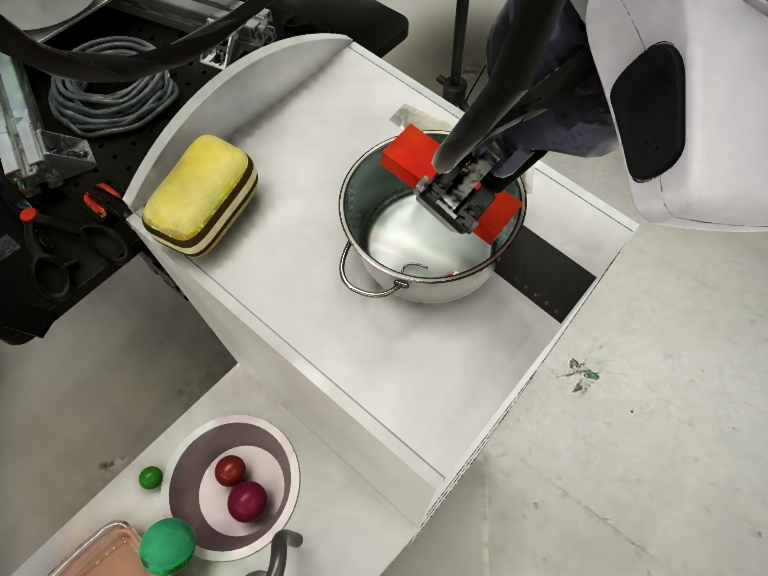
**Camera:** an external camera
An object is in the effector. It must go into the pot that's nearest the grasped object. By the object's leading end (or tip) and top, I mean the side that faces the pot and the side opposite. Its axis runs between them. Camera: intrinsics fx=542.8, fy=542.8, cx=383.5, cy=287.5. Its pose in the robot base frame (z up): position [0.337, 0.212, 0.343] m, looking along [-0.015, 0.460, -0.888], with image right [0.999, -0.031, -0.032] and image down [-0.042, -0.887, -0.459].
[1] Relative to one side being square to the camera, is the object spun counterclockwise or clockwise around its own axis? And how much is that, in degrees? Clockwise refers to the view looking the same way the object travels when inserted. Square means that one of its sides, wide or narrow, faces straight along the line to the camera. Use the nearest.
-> clockwise, 15°
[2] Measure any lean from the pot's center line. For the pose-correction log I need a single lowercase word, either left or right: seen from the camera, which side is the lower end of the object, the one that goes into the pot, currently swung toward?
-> left
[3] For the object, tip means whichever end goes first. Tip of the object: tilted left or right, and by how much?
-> Left by 9°
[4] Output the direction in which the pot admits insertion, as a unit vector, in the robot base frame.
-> [0.00, 0.00, -1.00]
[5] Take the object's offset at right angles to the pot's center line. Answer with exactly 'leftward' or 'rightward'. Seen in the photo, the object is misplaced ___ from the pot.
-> rightward
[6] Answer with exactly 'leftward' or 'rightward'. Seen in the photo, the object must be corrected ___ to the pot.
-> leftward
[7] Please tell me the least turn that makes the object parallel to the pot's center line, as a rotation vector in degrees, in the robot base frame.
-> [-7, -9, 0]
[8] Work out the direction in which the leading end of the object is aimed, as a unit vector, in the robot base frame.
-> [-0.15, 0.12, -0.98]
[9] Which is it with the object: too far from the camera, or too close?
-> Too far from the camera, 1.5 mm.
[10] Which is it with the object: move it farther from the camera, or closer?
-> Move it closer to the camera, 1.5 mm.
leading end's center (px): [447, 189]
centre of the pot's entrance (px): [432, 200]
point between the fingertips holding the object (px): [447, 191]
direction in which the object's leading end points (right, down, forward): [-0.12, 0.35, 0.93]
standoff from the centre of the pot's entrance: 10.5 mm
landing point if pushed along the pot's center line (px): [446, 199]
